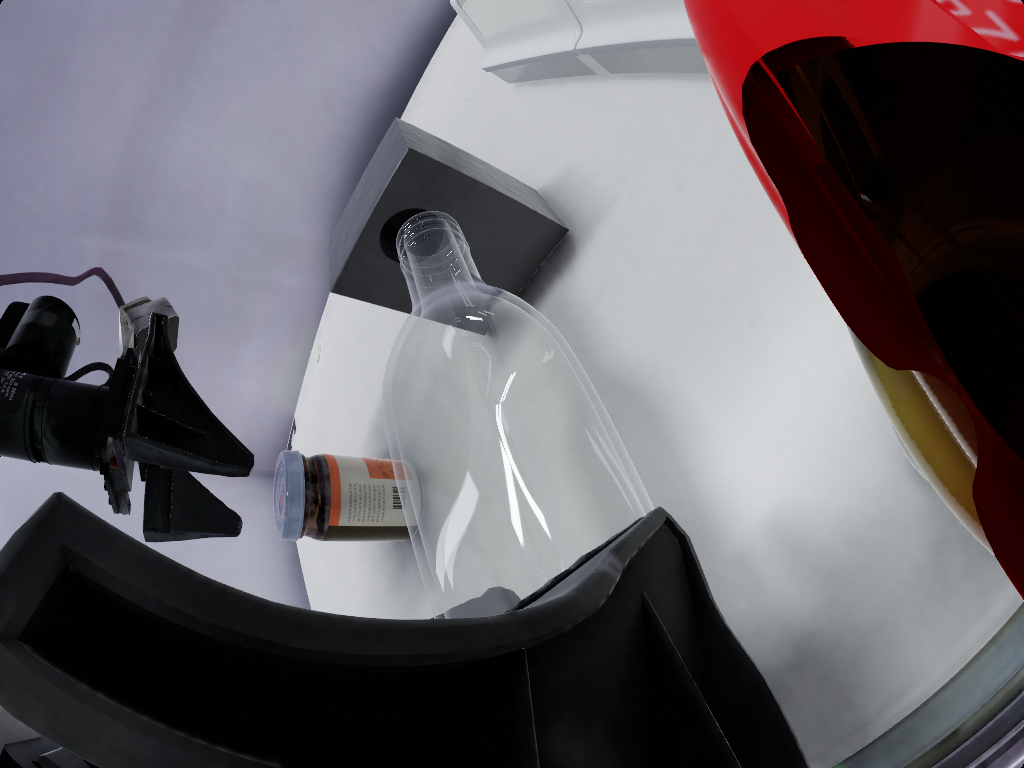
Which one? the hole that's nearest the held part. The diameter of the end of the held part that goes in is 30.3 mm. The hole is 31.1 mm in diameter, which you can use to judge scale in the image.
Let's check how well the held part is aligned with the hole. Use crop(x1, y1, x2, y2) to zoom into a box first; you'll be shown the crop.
crop(300, 120, 650, 470)
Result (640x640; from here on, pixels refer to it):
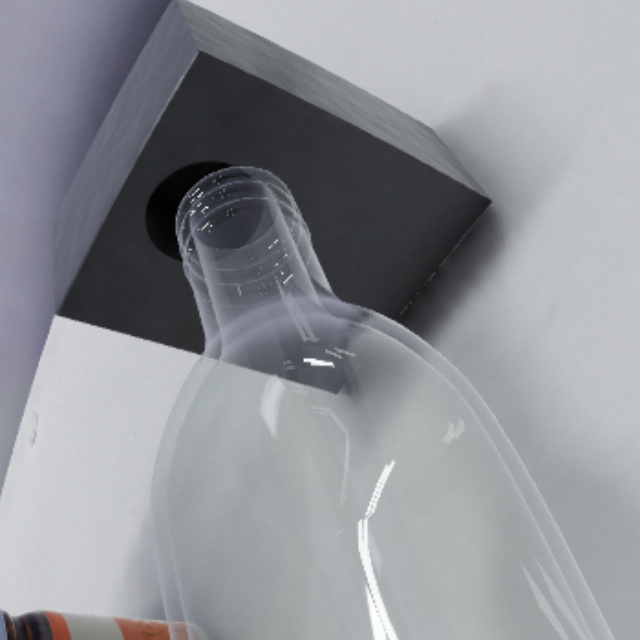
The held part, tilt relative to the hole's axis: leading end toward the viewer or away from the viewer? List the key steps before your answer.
Leading end at (233, 213)
50 mm back along its center line: (283, 353)
If it were straight, that would be at (279, 339)
The difference has a component of 15.0 px away from the viewer
At about 3.58 px/mm, that's 15.0 / 3.58 = 4.2 mm
Its tail end leans asin(4.2 / 50) = 5° that way, so its leading end points toward the viewer
So: toward
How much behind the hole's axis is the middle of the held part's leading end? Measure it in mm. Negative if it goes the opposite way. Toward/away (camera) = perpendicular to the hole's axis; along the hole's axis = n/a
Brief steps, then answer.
Leading end at (233, 213), hole at (204, 214)
Gap along the axis ≈ 10.3 mm
Pushed straight in, it lands at (226, 193)
Its miss has a component of 12.5 px toward the viewer
Scale that way ≈ 3.22 px/mm
Offset = 12.5 / 3.22 = 3.9 mm
So: -3.9
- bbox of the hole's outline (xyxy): [145, 161, 262, 263]
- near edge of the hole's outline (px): (187, 165)
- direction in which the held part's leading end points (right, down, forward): [-0.33, -0.80, 0.51]
